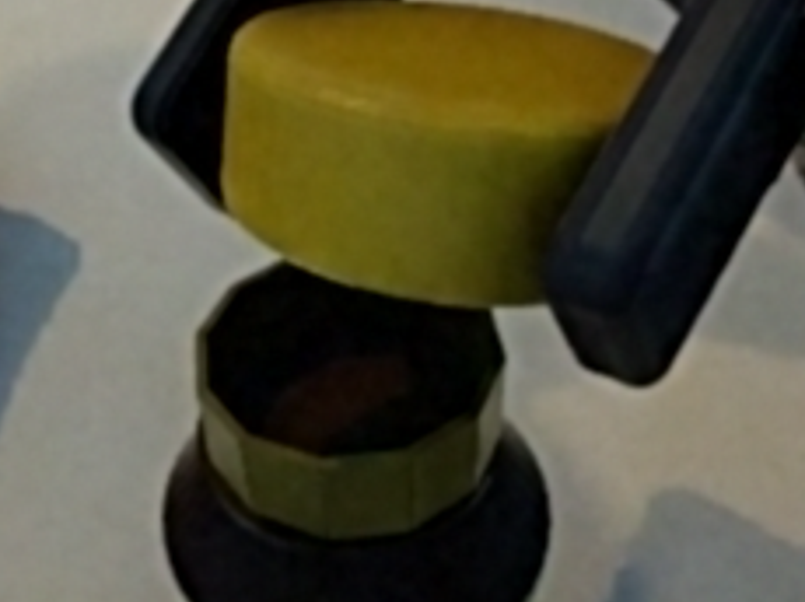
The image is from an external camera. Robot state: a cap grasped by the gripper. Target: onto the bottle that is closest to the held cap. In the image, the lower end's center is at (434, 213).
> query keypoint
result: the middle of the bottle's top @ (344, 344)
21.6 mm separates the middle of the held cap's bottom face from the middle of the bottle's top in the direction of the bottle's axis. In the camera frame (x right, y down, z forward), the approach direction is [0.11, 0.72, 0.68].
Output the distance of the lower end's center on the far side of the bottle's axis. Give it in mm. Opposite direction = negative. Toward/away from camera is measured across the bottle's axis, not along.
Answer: -3.5

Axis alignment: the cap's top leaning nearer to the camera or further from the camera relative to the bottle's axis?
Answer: Further

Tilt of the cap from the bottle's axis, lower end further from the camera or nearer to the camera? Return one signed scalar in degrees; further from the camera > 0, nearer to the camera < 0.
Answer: -16

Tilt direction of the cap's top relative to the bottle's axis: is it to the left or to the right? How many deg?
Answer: 8° right

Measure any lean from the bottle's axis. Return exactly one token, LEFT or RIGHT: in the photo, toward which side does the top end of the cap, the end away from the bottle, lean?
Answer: RIGHT
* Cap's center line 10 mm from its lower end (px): (450, 114)
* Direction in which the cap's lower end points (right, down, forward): [-0.06, 0.88, 0.48]
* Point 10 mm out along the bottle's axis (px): (340, 280)
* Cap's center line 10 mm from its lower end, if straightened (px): (436, 127)
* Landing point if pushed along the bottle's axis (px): (431, 365)
